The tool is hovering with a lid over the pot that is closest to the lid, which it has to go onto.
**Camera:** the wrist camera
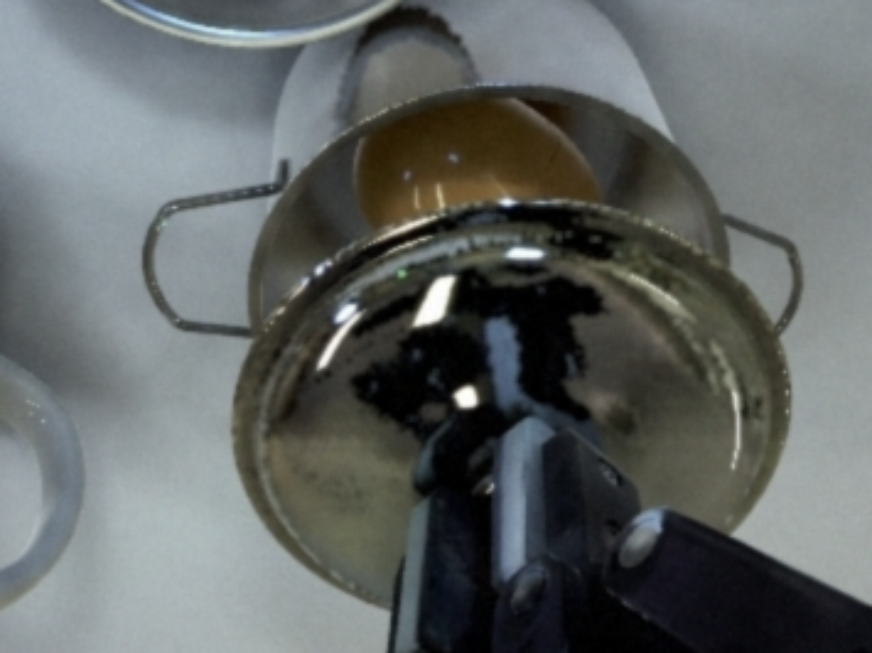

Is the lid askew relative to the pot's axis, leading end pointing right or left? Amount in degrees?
1.9 deg right
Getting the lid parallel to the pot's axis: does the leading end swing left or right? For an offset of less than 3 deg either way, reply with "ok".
ok
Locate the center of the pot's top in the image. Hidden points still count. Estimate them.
(493,307)
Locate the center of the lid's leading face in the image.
(513,441)
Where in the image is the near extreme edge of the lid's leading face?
(472,201)
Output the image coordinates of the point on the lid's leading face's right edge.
(790,400)
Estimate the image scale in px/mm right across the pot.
5.1
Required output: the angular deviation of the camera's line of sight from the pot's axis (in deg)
36.4
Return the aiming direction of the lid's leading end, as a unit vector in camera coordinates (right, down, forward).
[-0.06, -0.61, 0.79]
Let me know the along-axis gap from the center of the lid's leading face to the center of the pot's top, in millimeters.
39.0
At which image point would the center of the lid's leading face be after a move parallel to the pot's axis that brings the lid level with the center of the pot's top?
(491,308)
